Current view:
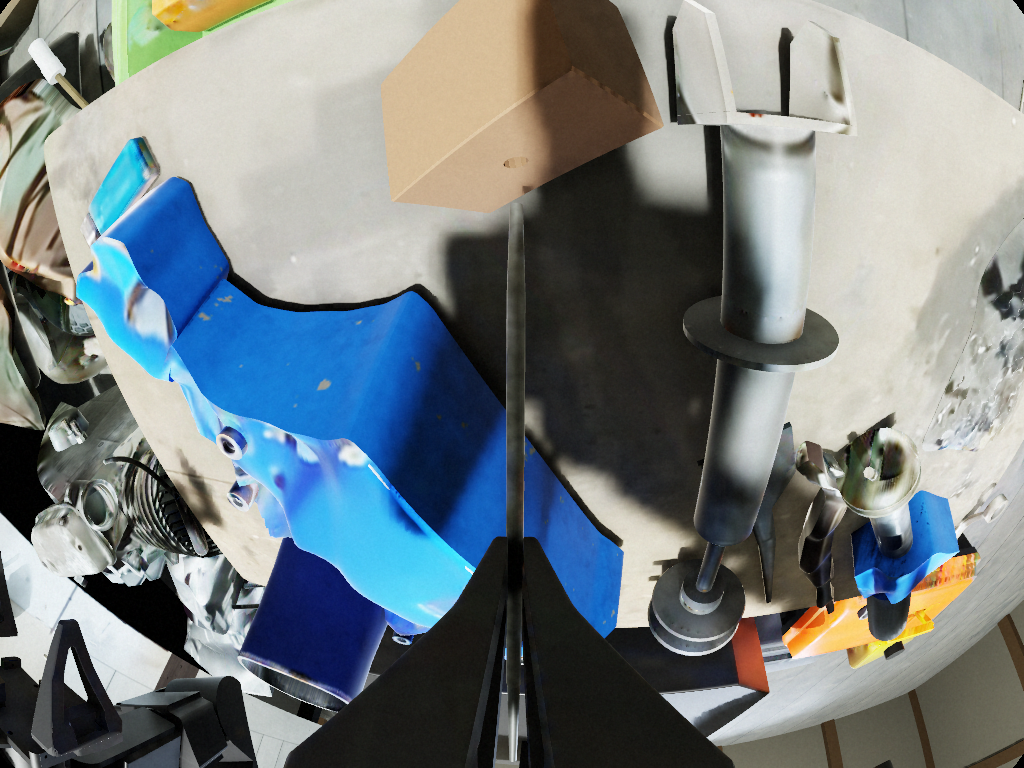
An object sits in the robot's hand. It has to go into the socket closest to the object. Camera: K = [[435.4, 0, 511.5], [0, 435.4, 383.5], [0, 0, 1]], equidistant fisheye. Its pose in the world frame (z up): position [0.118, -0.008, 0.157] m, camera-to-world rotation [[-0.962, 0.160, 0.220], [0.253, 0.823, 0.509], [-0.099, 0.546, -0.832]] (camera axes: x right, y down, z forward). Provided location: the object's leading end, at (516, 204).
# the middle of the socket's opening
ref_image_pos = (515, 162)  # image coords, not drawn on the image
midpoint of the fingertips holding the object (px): (515, 553)
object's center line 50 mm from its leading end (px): (515, 421)
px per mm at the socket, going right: 4.2
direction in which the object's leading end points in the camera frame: [0.00, -0.99, -0.11]
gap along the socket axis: 1.12 cm
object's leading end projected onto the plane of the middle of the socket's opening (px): (508, 162)

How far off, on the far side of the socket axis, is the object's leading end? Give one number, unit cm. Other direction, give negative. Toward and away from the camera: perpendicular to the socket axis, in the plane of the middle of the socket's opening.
-0.05

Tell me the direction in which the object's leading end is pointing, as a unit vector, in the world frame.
[-0.19, -0.87, -0.45]

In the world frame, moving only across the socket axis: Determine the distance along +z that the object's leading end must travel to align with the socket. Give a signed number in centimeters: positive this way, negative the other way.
-0.07

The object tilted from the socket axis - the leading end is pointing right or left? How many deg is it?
right, 10°

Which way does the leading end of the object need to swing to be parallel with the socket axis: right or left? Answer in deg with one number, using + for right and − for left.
-10

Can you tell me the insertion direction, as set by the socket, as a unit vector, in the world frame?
[0.00, -0.87, -0.49]

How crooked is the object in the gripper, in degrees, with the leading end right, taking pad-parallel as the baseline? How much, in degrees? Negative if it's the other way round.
0

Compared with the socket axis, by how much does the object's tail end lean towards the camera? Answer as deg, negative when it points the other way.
-4

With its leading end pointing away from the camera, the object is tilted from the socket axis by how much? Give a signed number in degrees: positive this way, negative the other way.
-4
